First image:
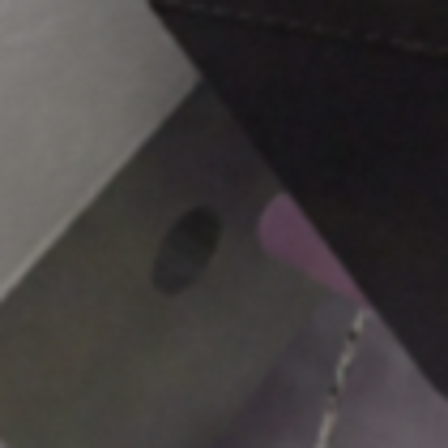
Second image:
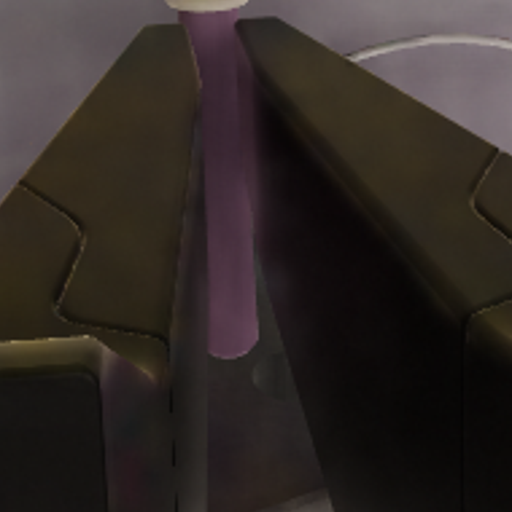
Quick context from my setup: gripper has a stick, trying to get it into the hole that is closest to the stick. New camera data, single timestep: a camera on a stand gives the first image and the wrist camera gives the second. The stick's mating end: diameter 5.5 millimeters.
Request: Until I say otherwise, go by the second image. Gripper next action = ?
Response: Shift the stick 0.62 cm to the right and 0.24 cm away from the viewer. Then push it straight in.
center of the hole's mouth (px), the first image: [187, 251]
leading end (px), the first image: [273, 218]
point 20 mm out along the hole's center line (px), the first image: [386, 373]
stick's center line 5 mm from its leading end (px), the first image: [321, 244]
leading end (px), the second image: [228, 345]
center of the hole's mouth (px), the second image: [298, 375]
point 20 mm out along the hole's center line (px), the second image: [284, 157]
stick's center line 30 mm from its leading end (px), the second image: [208, 16]
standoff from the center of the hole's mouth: 0.41 cm
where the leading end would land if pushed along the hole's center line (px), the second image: [230, 391]
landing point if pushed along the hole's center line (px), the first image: [237, 197]
